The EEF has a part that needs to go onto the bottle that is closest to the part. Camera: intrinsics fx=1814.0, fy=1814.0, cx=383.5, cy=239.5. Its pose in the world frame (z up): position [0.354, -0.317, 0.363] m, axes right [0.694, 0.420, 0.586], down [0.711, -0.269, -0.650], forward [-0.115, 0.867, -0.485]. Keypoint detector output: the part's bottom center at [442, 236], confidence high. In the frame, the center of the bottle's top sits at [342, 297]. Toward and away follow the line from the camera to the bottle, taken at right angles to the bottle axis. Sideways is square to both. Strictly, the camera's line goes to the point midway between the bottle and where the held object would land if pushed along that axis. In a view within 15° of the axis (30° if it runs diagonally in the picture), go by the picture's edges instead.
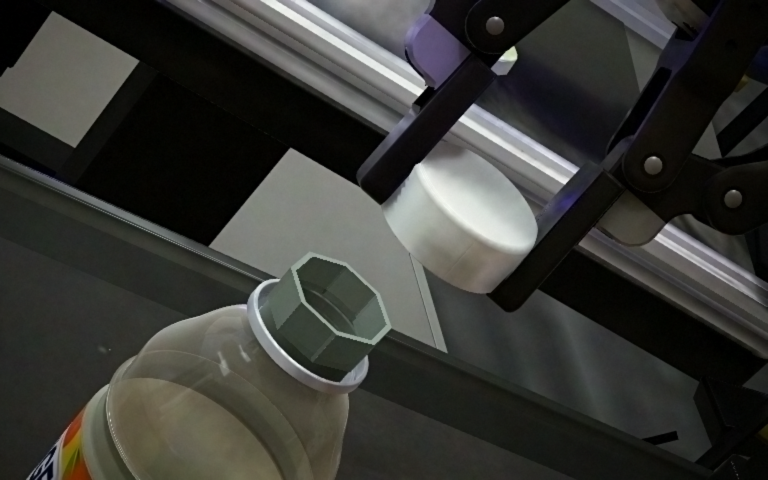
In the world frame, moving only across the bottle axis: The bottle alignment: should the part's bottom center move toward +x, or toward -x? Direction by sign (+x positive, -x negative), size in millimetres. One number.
-8
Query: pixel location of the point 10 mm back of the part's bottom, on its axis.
[469, 205]
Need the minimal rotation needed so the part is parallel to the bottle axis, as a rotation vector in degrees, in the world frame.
[1, 1, 0]
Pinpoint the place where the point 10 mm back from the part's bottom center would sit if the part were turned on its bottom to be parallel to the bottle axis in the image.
[469, 206]
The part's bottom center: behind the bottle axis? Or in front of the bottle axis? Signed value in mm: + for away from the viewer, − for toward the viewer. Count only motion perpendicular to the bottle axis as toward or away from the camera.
-10
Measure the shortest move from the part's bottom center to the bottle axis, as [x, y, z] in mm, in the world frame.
[-8.4, 8.8, 0.0]
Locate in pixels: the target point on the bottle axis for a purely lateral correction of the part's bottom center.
[431, 199]
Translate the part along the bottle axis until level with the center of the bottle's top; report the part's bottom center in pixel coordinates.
[350, 334]
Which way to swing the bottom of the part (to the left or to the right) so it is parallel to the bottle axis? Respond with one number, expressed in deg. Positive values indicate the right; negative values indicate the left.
-1
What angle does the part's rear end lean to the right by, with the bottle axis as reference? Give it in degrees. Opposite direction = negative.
-1
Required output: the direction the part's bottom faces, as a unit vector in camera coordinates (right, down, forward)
[-0.58, 0.67, 0.47]
